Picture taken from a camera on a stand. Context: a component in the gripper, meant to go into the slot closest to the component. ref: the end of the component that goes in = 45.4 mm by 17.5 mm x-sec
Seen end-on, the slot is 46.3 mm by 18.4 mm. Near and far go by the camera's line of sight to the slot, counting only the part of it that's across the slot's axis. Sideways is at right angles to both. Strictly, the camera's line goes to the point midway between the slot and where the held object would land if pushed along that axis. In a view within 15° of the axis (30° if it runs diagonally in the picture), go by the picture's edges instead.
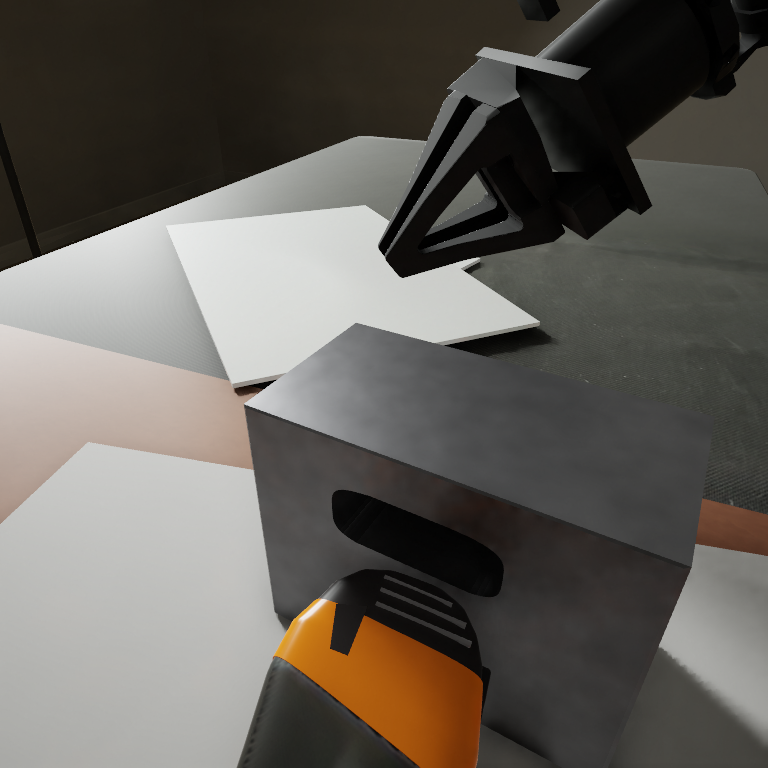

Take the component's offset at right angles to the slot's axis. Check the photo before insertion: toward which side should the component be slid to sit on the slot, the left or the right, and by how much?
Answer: The left, 6.8 mm
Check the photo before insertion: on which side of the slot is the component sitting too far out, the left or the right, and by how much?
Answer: The right, 6.8 mm
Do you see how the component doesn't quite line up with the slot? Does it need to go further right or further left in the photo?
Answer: It needs to go further left.
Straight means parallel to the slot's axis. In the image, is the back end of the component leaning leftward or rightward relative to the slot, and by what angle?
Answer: Rightward, 12°
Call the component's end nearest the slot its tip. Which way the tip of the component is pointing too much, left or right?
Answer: It points too much to the left.
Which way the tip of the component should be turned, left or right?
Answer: It should be turned to the right.
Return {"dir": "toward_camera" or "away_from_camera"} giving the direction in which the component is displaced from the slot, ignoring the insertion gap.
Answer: {"dir": "away_from_camera"}
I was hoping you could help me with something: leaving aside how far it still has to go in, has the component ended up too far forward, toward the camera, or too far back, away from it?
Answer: back
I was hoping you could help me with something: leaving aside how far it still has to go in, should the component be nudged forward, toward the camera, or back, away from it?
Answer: forward
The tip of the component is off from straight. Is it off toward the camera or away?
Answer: toward
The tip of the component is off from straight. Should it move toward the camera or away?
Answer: away
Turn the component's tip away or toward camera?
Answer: away
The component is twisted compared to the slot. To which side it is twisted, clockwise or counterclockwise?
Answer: Clockwise
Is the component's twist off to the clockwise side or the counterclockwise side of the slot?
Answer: clockwise
